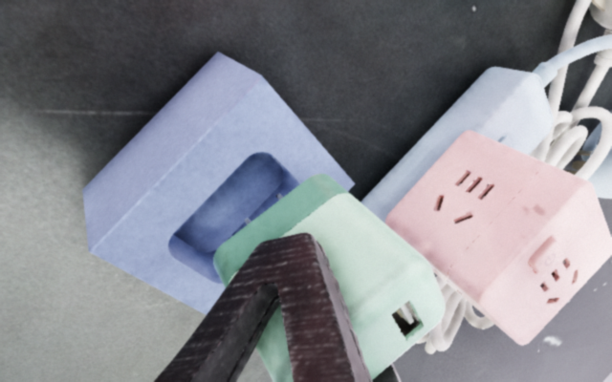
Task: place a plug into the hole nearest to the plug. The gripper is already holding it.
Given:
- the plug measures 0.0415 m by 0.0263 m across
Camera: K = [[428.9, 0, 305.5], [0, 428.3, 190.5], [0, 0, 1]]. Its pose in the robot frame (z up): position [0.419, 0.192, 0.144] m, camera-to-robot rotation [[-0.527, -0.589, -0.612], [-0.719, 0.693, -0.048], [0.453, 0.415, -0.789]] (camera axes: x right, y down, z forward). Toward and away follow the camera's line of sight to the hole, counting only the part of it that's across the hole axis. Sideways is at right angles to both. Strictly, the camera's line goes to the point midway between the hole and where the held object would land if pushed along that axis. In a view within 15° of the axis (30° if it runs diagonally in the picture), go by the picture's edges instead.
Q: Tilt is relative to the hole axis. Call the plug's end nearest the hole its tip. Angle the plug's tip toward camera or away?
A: away
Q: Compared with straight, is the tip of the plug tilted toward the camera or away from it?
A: The tip is tilted 4° toward the camera.
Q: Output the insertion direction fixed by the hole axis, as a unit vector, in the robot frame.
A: [0.00, 0.00, -1.00]
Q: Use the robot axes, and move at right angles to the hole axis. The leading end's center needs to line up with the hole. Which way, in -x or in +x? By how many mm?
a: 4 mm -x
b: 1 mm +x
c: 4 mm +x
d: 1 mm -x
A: d
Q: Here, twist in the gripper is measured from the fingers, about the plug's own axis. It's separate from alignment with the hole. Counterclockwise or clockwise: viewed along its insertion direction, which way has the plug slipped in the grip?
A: It has slipped clockwise in the grip.
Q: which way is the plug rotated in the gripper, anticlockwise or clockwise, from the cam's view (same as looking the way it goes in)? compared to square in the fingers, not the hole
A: clockwise
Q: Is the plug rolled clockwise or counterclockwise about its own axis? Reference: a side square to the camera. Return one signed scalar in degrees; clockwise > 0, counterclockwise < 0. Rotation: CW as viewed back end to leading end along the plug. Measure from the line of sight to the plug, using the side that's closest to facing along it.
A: 1
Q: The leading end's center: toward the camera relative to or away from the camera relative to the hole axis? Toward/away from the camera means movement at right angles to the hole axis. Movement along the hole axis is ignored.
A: toward
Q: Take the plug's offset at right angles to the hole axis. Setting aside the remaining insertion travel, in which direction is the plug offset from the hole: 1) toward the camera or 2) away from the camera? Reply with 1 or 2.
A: 1
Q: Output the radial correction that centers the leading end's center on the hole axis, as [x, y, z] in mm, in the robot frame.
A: [-1.4, 8.3, 0.0]
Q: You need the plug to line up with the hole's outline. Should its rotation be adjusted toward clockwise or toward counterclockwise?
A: It should be adjusted toward counterclockwise.
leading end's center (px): (264, 209)
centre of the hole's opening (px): (241, 221)
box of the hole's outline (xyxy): [158, 143, 314, 289]
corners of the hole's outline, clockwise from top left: (261, 143), (314, 197), (225, 289), (158, 248)
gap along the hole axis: 6 mm
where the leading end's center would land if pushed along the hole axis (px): (257, 201)
